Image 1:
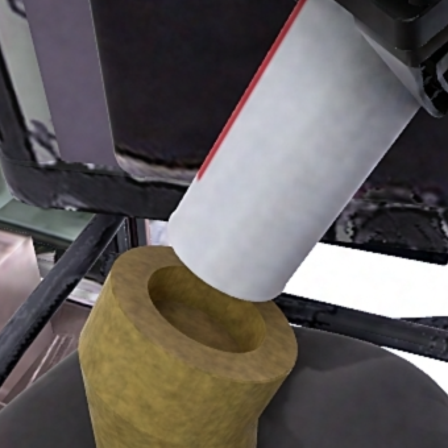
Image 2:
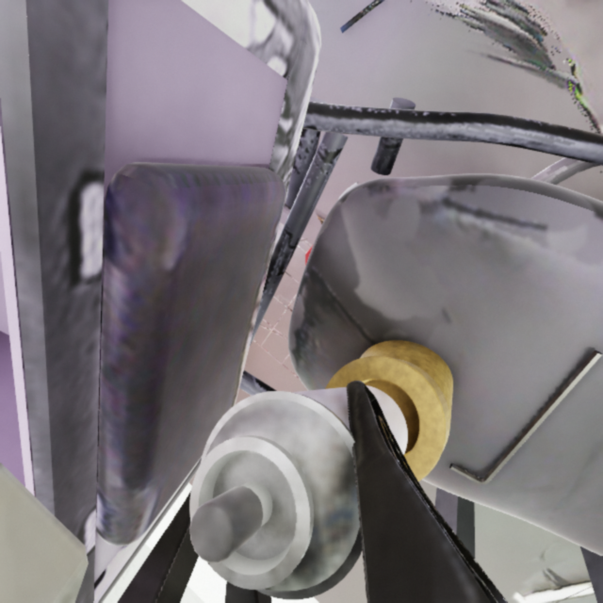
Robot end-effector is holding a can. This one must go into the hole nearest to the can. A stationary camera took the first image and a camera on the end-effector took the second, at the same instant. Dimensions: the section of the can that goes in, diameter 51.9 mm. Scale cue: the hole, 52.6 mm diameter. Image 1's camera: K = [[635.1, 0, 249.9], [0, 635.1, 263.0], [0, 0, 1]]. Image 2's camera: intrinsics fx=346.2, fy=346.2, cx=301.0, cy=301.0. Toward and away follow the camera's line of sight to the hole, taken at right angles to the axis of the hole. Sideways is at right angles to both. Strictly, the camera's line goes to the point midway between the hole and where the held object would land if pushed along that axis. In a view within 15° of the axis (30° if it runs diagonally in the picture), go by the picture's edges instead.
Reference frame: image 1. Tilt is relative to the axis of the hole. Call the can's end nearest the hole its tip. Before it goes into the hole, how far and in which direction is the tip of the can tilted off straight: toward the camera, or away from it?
4° away from the camera

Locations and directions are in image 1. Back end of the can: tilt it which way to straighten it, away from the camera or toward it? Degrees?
Away from the camera, 4°

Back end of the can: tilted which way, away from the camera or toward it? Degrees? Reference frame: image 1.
Toward the camera, 4°

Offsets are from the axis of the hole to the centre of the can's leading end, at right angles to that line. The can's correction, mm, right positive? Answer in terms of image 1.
4.1 mm

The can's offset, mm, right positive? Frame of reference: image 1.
-4.1 mm

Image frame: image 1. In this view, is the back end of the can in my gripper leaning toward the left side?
No

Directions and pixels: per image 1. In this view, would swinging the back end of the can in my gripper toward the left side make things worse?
No

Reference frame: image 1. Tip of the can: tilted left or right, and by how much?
Left by 4°
